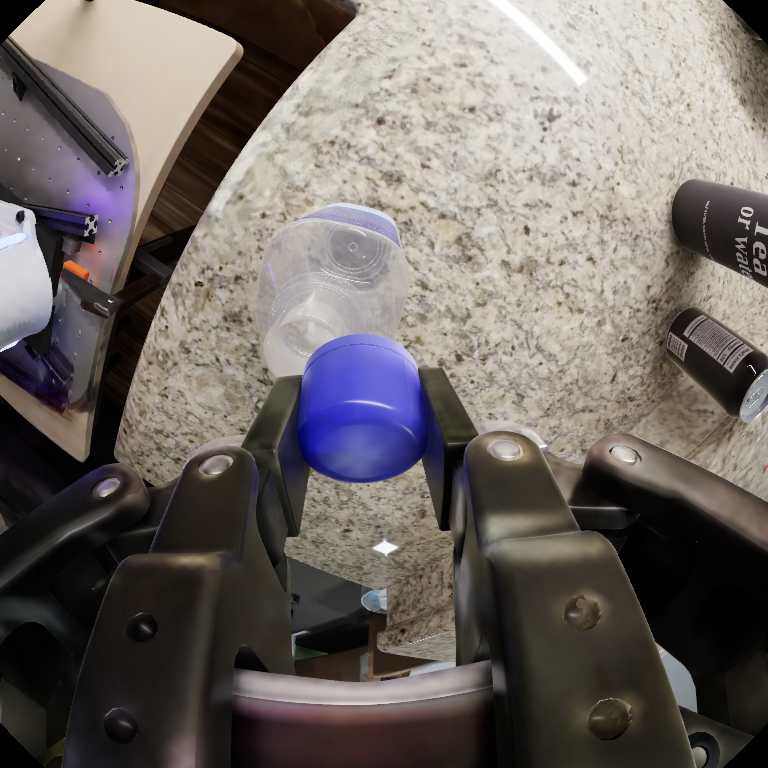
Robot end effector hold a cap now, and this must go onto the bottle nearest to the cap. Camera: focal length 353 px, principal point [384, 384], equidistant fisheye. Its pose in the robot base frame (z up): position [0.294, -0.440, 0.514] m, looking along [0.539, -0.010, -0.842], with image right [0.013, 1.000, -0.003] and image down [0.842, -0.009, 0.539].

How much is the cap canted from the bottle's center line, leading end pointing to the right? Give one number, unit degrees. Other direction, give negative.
-7
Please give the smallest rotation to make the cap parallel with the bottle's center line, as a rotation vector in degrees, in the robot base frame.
[4, -10, 0]
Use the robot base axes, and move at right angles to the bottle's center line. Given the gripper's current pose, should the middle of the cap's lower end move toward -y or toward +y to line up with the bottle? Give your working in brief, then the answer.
Move to the right ≈ -17.0 mm, along [0.31, 0.95, 0.00]
Move away from the viewer ≈ 2.7 mm, along [0.95, -0.31, 0.00]
y: -17.0 × 0.95 + 2.7 × -0.31 = -17.0 mm
Answer: -y
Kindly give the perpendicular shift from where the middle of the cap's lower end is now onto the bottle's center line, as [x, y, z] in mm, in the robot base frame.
[-2.6, -17.0, 0.0]
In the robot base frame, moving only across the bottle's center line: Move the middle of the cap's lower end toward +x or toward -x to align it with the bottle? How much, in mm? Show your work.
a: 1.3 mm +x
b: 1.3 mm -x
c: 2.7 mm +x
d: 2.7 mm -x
Move to the right ≈ -17.0 mm, along [0.31, 0.95, 0.00]
Move away from the viewer ≈ 2.7 mm, along [0.95, -0.31, 0.00]
x: -17.0 × 0.31 + 2.7 × 0.95 = -2.7 mm
Answer: d
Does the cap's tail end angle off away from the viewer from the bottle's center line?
Yes
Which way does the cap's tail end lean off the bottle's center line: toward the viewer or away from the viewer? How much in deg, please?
Away, 9 deg
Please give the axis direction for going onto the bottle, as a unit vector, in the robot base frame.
[0.00, 0.00, -1.00]
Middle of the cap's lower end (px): [360, 381]
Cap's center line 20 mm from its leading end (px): [362, 441]
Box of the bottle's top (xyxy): [263, 315, 346, 390]
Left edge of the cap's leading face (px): [303, 371]
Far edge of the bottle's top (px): [297, 389]
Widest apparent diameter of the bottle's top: 86 px
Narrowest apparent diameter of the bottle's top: 74 px
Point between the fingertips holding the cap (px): [361, 407]
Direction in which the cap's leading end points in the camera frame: [-0.06, -0.68, 0.73]
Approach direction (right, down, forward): [0.00, -0.54, 0.84]
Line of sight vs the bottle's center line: 31 deg
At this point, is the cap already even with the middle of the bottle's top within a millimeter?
No
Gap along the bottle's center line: 10.5 mm
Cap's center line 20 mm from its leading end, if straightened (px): [355, 430]
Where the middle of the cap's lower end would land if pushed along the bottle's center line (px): [363, 362]
